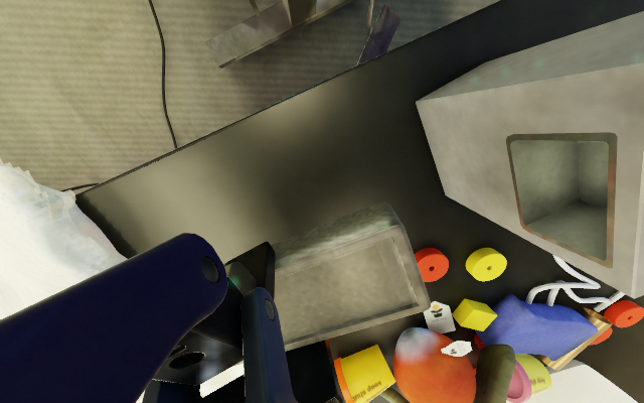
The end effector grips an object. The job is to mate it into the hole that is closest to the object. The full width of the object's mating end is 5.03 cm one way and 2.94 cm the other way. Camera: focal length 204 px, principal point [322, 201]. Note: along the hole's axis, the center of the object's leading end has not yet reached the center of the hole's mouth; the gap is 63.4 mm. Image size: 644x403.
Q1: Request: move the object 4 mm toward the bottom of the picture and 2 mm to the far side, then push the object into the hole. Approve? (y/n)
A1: No. Swing the object's back end 8 degrees toward the bottom of the picture and 3 degrees to the near side, pivoting on its leading end. Then make that move, and slide it straight in.

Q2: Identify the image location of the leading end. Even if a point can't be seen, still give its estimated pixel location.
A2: [409, 250]

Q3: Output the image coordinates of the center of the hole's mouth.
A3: [553, 196]

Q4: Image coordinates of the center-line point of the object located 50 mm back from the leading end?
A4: [311, 281]

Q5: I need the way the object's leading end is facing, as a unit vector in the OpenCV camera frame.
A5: [0.91, -0.36, -0.22]

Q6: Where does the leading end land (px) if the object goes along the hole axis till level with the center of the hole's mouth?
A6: [549, 185]
